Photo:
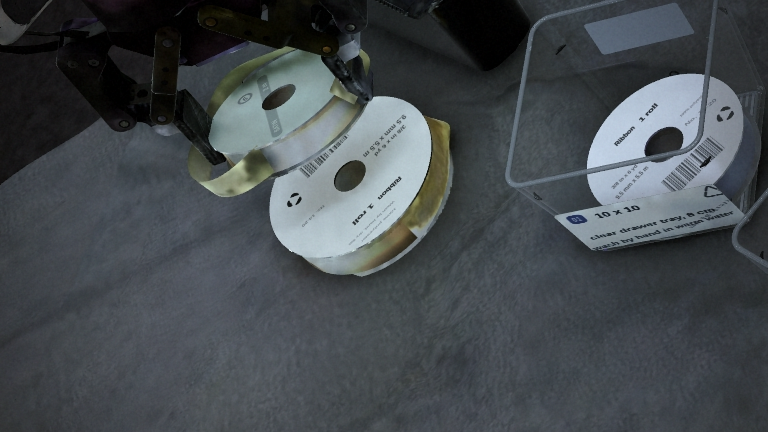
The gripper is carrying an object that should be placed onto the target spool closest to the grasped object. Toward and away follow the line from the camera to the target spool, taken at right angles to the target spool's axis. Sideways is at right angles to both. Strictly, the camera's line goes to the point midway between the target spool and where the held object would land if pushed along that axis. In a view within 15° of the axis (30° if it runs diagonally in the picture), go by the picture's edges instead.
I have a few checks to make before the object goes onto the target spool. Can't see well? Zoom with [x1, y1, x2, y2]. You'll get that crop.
[160, 0, 470, 310]
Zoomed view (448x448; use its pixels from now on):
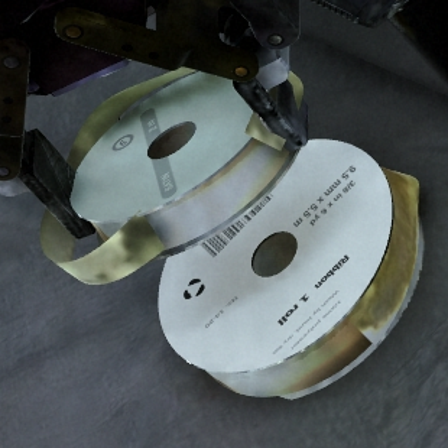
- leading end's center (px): (200, 183)
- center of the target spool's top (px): (272, 253)
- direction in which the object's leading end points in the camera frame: [0.50, 0.73, 0.47]
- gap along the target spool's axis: 46 mm
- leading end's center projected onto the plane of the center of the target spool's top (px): (270, 255)
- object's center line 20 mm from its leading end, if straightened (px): (169, 150)
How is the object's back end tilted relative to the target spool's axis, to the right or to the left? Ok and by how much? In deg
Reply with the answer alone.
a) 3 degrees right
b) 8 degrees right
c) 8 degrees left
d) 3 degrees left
b
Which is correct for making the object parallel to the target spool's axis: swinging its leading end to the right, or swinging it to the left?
right
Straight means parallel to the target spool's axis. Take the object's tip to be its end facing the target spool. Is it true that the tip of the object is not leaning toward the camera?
No
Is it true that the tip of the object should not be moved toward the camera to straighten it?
Yes
